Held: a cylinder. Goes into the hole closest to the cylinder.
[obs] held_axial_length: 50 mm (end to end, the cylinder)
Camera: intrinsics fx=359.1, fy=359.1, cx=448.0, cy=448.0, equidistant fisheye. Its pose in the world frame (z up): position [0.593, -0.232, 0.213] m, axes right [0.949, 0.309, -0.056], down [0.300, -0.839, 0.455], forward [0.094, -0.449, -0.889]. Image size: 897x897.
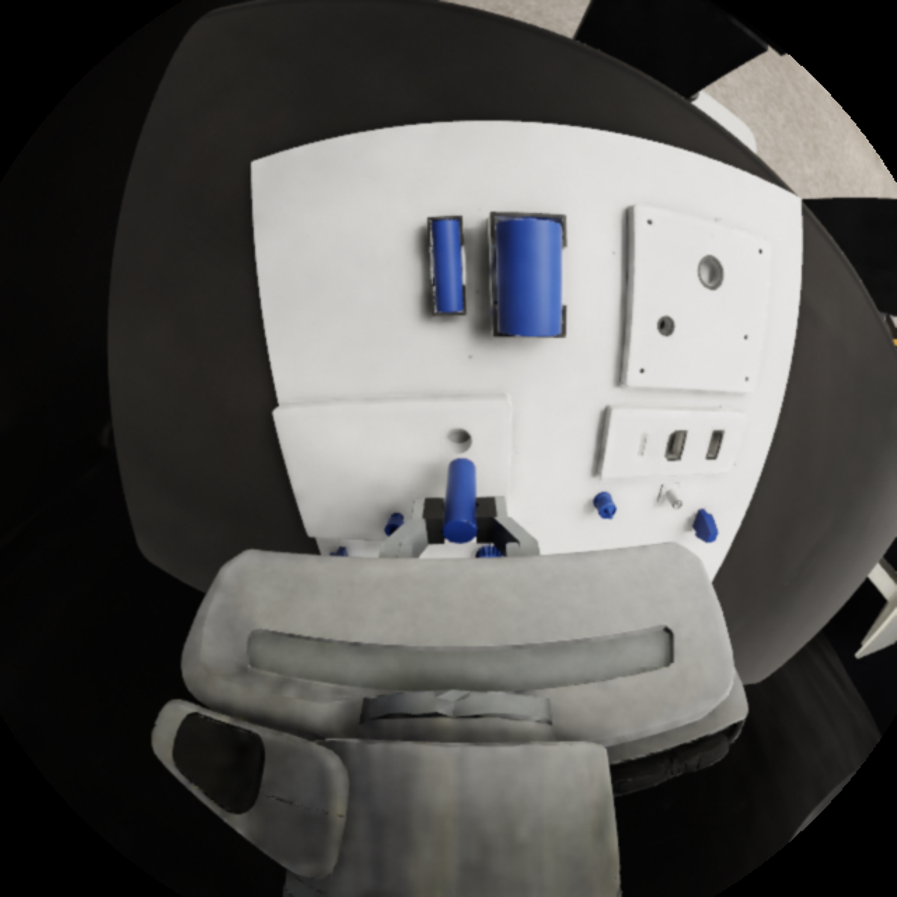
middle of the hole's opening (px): (457, 441)
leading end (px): (461, 469)
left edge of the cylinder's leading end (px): (447, 468)
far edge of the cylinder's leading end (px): (461, 480)
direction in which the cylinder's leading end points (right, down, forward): [0.05, -0.54, 0.84]
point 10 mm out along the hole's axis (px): (457, 448)
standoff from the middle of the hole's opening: 16.8 mm
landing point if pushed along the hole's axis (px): (462, 455)
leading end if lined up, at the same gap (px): (456, 454)
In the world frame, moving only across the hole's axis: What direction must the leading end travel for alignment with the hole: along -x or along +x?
-x
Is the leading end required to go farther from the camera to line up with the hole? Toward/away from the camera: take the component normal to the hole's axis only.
no
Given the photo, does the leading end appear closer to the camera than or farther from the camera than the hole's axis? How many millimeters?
9.2 mm farther
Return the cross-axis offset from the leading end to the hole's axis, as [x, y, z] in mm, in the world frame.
[-5.8, 7.9, 0.0]
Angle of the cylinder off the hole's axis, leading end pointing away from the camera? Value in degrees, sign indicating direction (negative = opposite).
-6
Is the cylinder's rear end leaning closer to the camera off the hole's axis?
no
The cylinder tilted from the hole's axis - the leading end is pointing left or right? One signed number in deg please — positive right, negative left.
0
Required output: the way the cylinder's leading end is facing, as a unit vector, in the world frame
[-0.04, 0.10, -0.99]
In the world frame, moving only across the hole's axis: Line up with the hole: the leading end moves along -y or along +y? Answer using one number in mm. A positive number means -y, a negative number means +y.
-7.9
